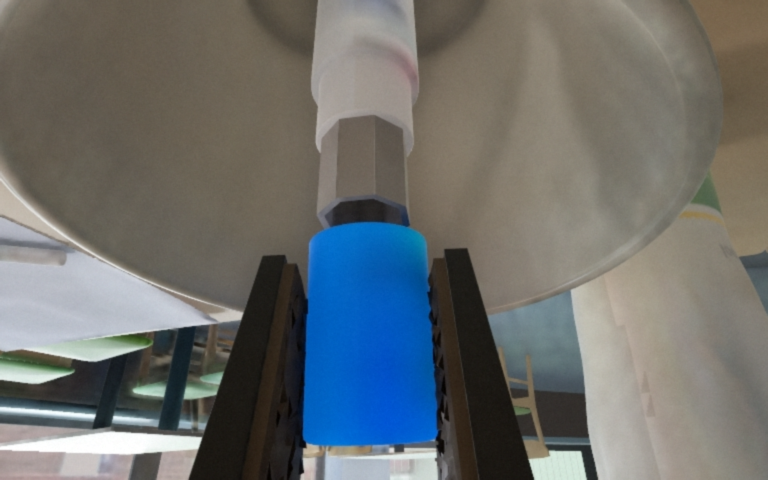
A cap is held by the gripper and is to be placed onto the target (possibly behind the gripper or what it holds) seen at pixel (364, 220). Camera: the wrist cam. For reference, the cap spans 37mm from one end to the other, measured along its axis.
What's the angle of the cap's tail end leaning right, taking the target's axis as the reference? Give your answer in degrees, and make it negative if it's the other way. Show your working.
Leading end at (367, 244)
30 mm back along its center line: (370, 398)
If it were straight, that would be at (367, 396)
The difference has a component of 2.9 px right
At about 5.59 px/mm, that's 2.9 / 5.59 = 0.5 mm
Its tail end leans asin(0.5 / 30) = 1° that way, so its leading end points left
So: 1
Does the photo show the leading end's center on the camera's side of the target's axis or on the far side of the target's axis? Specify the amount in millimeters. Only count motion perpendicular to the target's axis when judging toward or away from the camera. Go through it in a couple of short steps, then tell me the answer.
Leading end at (367, 244), target at (364, 220)
Gap along the axis ≈ 3.0 mm
Pushed straight on, it lands at (368, 232)
Its miss has a component of 11.9 px away from the camera
Scale that way ≈ 2.42 px/mm
Offset = 11.9 / 2.42 = 4.9 mm
So: 4.9 mm to the far side
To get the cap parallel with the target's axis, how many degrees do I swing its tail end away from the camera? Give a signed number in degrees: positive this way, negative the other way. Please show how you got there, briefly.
If it were straight, the cap would be seen about 63° from end-on
It's seen about 69° from end-on
Its tail end leans 69 - 63 = 6° away from the camera, so its leading end points towards the camera
So: -6
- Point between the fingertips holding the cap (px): (369, 301)
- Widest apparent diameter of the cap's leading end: 117 px
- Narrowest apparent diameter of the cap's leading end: 41 px
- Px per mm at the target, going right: 5.0
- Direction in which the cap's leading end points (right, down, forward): [-0.03, -0.93, 0.36]
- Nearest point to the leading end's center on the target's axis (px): (364, 233)
